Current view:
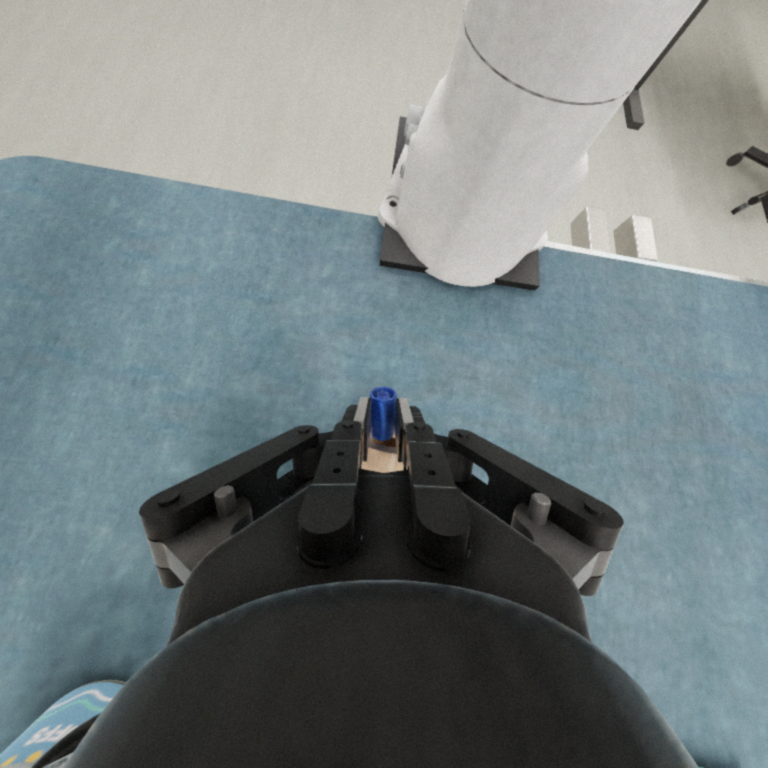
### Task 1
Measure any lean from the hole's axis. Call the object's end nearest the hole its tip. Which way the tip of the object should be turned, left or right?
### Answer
It should be turned to the left.
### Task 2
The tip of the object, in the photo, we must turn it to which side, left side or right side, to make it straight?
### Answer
left
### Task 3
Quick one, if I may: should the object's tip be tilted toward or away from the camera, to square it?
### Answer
Toward
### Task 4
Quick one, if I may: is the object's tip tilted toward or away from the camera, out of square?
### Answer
Away
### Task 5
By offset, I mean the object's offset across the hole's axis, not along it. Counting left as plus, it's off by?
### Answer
5.3 mm
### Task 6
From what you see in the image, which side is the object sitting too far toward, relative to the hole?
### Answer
The left
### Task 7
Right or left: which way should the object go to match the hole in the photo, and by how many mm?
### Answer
Right, 5.3 mm
